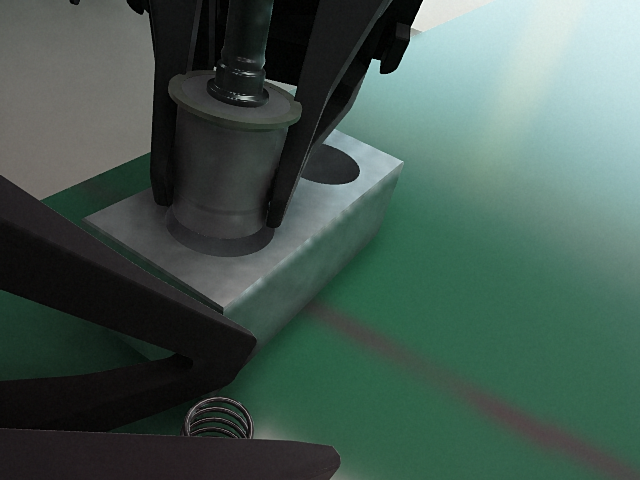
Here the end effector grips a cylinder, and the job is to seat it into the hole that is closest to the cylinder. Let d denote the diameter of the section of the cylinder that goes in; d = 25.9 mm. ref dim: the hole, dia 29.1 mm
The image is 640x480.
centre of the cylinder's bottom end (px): [219, 212]
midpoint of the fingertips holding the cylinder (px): [217, 205]
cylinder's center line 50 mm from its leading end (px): [249, 16]
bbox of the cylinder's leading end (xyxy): [172, 188, 265, 239]
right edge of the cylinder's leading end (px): [265, 219]
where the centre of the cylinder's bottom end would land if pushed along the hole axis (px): [218, 221]
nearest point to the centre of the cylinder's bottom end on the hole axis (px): [222, 212]
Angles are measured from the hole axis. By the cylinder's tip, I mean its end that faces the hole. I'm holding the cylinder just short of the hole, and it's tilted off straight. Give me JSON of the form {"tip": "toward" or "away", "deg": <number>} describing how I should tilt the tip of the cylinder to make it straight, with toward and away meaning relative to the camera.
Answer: {"tip": "away", "deg": 2.4}
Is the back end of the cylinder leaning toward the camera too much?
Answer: No
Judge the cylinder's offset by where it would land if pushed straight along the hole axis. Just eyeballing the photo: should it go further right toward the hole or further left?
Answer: It should go further right.
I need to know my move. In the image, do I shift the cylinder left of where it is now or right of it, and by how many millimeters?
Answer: Right of it, 0.7 mm
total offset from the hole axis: 0.7 mm
